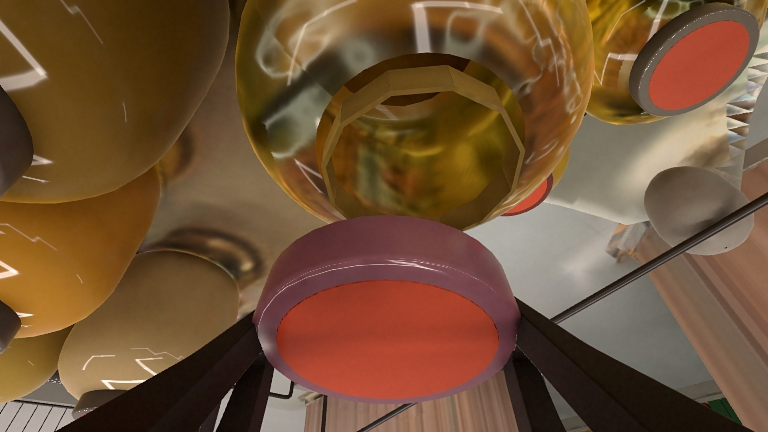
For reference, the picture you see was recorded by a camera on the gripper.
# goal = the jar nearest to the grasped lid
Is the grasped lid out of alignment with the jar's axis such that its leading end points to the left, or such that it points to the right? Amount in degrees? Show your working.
Leading end at (387, 305)
10 mm back along its center line: (387, 334)
If it were straight, that would be at (388, 336)
The difference has a component of 0.8 px to the left
At about 3.5 px/mm, that's 0.8 / 3.5 = 0.2 mm
Its rear end leans asin(0.2 / 10) = 1° that way, so its leading end points to the right
=> right, 1 degree

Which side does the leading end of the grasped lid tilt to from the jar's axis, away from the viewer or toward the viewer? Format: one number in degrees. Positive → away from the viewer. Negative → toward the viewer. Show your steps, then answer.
Leading end at (387, 305)
10 mm back along its center line: (387, 334)
If it were straight, that would be at (388, 336)
The difference has a component of 1.8 px toward the viewer
At about 1.59 px/mm, that's 1.8 / 1.59 = 1.1 mm
Its rear end leans asin(1.1 / 10) = 6° that way, so its leading end points away from the viewer
=> 6

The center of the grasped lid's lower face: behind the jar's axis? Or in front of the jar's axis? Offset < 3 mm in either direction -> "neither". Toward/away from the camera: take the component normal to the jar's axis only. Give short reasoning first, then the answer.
Leading end at (387, 305), jar at (422, 179)
Gap along the axis ≈ 29.5 mm
Pushed straight on, it lands at (384, 232)
Its miss has a component of 48.8 px away from the viewer
Scale that way ≈ 2.09 px/mm
Offset = 48.8 / 2.09 = 23.3 mm
=> behind

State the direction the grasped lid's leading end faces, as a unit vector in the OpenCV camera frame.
[0.01, -0.64, 0.76]
